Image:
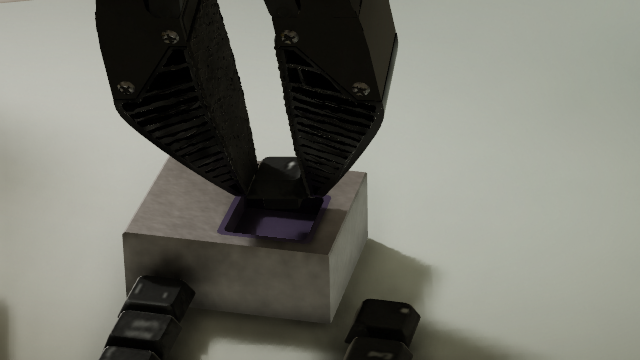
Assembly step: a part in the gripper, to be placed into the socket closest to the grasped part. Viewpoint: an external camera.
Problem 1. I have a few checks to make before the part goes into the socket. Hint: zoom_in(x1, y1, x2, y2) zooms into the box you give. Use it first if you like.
zoom_in(170, 100, 360, 290)
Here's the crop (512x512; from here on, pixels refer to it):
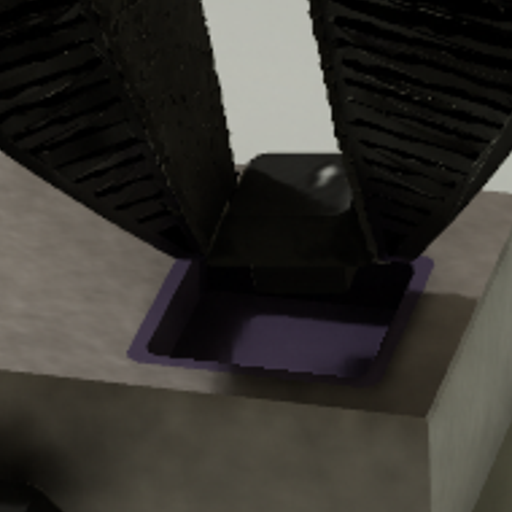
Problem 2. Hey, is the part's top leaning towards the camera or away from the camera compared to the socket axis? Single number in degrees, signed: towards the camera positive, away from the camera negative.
-2.4
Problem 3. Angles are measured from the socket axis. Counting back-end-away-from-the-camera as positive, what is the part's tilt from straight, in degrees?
2.4 degrees
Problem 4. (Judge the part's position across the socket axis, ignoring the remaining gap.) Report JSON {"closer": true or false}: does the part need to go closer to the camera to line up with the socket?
{"closer": true}
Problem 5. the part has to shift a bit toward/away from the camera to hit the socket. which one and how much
toward, 2 mm
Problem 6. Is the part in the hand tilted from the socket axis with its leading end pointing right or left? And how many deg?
right, 5.1°
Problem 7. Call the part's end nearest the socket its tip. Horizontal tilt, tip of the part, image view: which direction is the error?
Right
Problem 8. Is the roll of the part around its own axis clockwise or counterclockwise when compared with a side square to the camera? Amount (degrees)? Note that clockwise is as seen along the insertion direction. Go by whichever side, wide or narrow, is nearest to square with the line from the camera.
clockwise, 16.1°
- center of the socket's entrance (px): [282, 308]
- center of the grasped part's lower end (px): [310, 269]
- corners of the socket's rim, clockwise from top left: [202, 240], [418, 263], [364, 379], [142, 354]
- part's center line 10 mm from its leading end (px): [299, 185]
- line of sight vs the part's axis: 61.8°
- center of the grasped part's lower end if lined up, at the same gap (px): [281, 280]
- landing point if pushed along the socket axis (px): [311, 297]
